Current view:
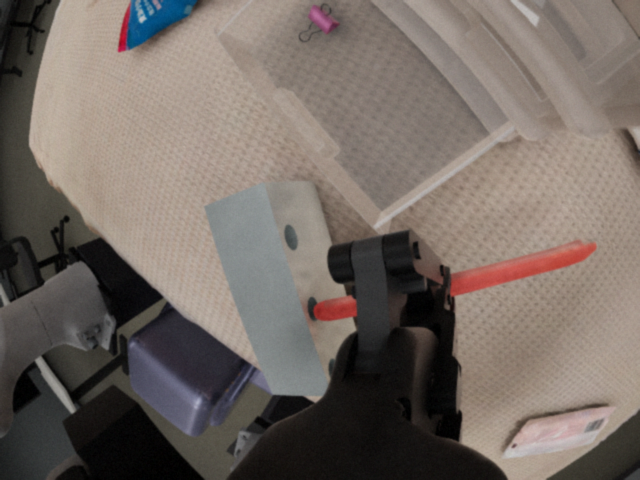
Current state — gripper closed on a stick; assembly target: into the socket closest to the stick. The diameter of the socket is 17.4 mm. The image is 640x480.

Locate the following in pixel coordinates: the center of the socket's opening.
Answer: (313, 309)
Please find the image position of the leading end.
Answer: (316, 312)
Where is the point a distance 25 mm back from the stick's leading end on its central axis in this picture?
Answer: (350, 306)
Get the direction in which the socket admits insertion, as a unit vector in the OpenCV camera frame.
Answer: [-0.90, 0.22, 0.37]
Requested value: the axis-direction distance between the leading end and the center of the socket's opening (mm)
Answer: 1.1
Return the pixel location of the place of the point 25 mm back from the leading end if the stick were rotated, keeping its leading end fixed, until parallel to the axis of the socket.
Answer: (350, 307)
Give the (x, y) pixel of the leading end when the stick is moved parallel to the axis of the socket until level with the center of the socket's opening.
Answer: (314, 312)
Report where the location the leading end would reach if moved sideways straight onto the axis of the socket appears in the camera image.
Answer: (314, 308)
